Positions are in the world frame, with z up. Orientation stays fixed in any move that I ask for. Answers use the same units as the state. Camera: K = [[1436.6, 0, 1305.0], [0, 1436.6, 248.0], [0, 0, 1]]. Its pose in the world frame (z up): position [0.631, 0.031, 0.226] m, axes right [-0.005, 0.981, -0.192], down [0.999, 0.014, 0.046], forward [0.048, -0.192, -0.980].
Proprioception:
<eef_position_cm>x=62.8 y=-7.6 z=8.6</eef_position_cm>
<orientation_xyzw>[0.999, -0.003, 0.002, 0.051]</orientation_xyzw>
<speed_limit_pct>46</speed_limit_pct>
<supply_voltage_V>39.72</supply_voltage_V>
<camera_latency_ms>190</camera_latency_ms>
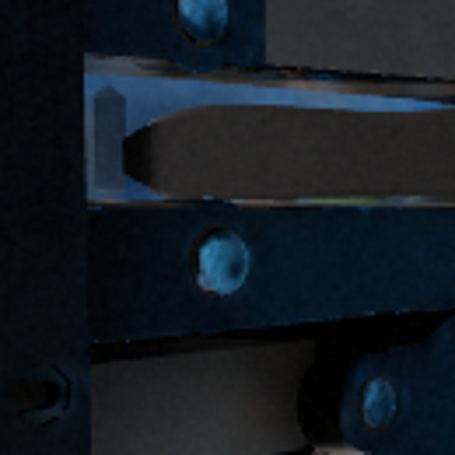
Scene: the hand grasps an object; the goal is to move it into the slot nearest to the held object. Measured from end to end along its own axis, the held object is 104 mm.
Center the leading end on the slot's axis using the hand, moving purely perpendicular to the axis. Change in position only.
x=-0.2 y=0.0 z=0.2
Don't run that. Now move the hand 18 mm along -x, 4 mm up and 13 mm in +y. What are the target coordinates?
x=61.0 y=-6.3 z=9.0
